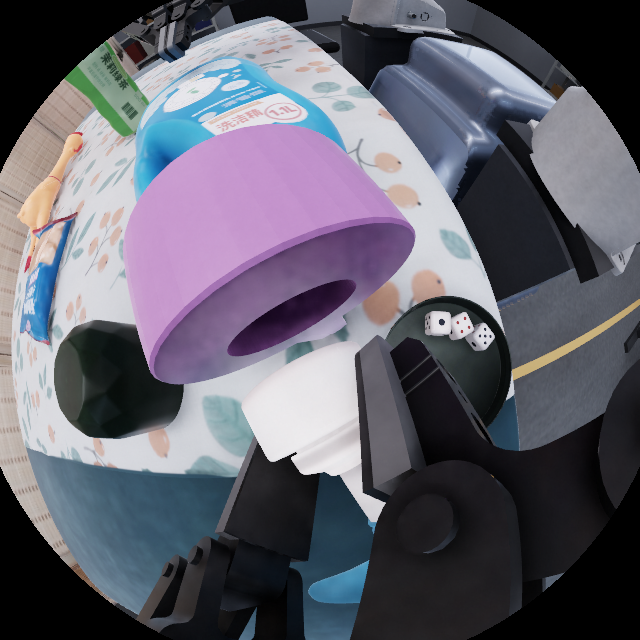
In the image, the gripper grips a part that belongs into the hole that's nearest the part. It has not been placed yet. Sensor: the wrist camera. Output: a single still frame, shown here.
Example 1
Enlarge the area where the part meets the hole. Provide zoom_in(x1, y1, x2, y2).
zoom_in(70, 210, 410, 550)
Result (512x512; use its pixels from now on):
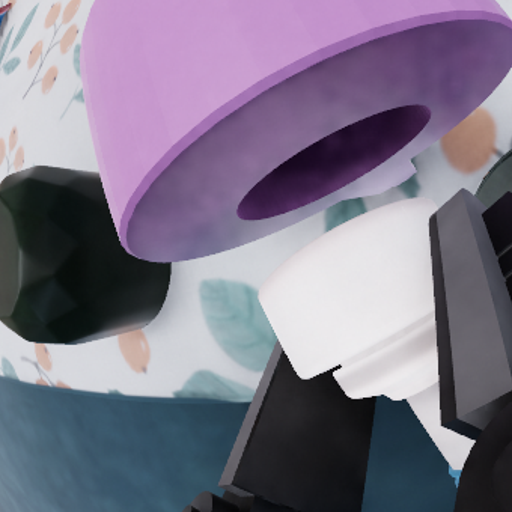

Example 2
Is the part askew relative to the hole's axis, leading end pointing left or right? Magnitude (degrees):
left, 1°

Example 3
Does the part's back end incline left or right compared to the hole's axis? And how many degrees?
right, 1°

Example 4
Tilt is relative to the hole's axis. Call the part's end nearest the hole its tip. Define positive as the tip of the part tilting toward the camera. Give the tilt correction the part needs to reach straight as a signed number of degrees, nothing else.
15

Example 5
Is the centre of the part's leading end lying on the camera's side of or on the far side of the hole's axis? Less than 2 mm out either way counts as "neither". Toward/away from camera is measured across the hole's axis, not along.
far side

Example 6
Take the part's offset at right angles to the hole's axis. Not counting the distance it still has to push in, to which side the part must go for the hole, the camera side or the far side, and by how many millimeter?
To the camera side, 3.9 mm.

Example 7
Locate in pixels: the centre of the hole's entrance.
(337, 168)

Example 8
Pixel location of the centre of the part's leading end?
(349, 256)

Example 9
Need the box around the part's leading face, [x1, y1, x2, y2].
[257, 195, 433, 303]

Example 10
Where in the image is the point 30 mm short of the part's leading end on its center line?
(440, 402)

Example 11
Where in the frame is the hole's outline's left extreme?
(243, 220)

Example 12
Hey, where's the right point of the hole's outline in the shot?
(429, 119)

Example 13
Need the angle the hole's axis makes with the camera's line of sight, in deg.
77°

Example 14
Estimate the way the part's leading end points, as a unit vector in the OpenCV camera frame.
[-0.50, -0.75, 0.42]

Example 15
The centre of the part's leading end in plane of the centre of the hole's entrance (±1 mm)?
no

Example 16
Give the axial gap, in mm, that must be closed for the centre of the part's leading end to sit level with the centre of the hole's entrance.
14.2 mm

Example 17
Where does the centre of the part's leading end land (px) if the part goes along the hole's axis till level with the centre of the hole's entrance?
(312, 187)
